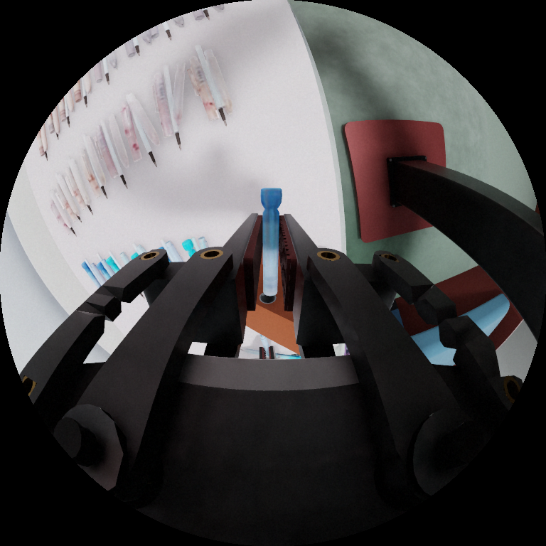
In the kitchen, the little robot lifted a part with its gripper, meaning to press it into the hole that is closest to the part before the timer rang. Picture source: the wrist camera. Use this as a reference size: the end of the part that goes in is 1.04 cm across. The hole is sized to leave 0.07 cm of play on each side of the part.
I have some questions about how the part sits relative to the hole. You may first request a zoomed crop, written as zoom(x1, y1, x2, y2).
zoom(230, 230, 330, 330)
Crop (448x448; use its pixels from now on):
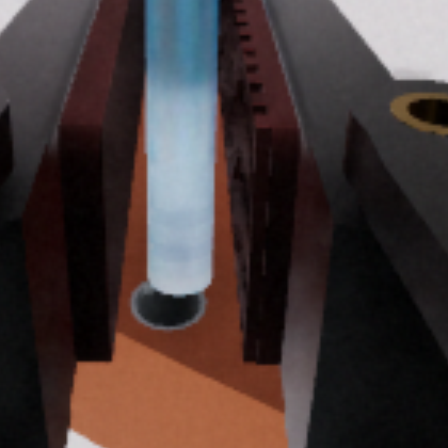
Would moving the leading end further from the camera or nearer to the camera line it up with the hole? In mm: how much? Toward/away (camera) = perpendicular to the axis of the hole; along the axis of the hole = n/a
3.6 mm further
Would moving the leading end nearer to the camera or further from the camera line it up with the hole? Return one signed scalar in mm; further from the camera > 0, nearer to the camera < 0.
+3.6
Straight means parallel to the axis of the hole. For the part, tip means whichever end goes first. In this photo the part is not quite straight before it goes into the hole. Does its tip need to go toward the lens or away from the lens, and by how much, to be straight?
Away from the lens, 11.7°
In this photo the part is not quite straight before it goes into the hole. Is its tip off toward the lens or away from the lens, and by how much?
Toward the lens, 11.7°
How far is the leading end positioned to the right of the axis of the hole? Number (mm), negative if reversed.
+2.0
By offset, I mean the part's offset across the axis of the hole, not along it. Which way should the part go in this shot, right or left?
It should go left.
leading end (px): [180, 278]
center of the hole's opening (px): [168, 302]
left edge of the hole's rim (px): [134, 302]
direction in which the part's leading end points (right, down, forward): [-0.01, 0.90, 0.44]
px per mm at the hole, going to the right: 5.6
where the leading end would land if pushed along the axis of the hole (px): [179, 317]
